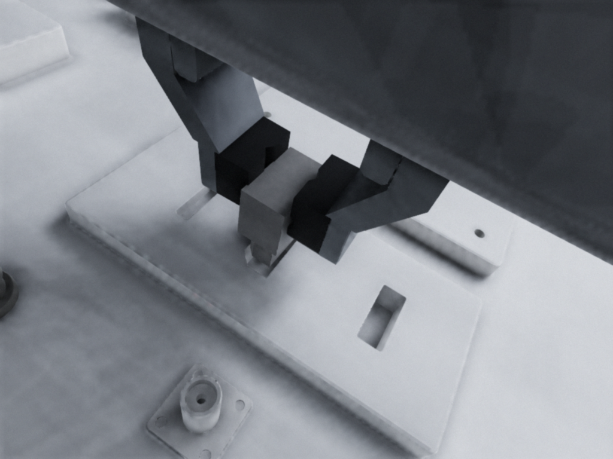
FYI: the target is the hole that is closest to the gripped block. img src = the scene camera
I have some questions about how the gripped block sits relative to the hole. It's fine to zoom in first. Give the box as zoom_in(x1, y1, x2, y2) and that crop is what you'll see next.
zoom_in(160, 160, 330, 330)
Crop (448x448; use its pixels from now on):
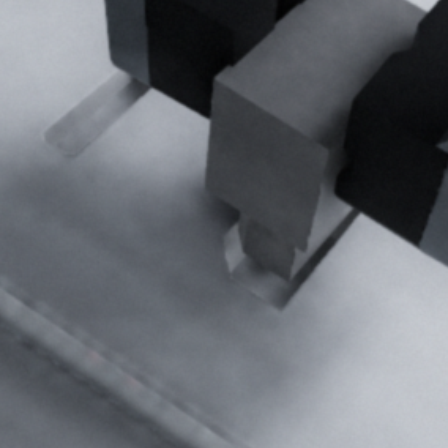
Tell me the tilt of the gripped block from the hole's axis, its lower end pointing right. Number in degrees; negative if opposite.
+1
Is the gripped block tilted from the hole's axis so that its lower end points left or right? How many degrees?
Right, 1°
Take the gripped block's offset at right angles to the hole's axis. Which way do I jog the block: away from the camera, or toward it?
toward
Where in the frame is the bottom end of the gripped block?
(301, 213)
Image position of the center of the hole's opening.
(292, 227)
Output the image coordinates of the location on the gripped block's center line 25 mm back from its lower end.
(336, 56)
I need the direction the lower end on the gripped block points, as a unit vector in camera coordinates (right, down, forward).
[-0.19, 0.61, 0.77]
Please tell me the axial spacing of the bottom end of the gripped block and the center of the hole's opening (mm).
1 mm
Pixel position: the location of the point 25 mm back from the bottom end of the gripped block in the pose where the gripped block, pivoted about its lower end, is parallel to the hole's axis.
(339, 58)
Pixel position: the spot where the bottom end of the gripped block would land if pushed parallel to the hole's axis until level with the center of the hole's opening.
(300, 219)
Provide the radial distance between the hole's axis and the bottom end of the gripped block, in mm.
2 mm
